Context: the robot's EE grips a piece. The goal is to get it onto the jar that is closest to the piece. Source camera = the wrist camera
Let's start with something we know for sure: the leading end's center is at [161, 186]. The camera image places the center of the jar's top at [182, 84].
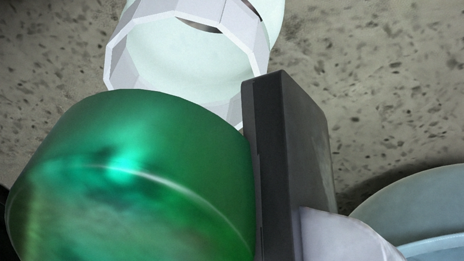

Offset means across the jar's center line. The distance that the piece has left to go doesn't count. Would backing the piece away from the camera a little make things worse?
No
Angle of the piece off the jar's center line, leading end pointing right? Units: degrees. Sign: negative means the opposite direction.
6
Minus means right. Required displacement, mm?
2.0 mm
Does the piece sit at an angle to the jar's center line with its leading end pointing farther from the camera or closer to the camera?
Farther
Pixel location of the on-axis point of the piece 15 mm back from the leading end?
[131, 251]
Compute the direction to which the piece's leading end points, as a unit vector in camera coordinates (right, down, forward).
[0.21, -0.60, 0.77]
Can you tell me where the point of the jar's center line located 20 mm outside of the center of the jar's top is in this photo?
[163, 145]
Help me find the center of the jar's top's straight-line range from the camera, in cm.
12.4 cm
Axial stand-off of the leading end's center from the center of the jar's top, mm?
31.5 mm
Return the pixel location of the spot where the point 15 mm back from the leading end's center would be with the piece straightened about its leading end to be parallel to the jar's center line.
[140, 255]
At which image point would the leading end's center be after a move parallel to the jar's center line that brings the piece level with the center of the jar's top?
[192, 81]
